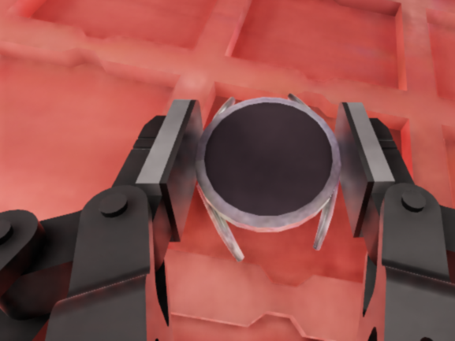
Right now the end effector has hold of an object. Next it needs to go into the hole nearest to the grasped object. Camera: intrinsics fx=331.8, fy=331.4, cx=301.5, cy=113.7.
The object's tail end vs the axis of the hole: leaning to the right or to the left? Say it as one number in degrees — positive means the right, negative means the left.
-1
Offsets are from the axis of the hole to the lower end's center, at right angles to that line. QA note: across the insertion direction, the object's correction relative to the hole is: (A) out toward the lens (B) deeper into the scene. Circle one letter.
B
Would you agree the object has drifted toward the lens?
Yes
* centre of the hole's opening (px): (301, 170)
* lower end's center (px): (269, 167)
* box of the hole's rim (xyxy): [142, 73, 422, 308]
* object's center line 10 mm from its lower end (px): (269, 153)
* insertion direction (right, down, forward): [-0.13, 0.58, 0.81]
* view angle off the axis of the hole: 27°
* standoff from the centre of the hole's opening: 14.8 mm
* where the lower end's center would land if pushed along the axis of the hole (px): (267, 185)
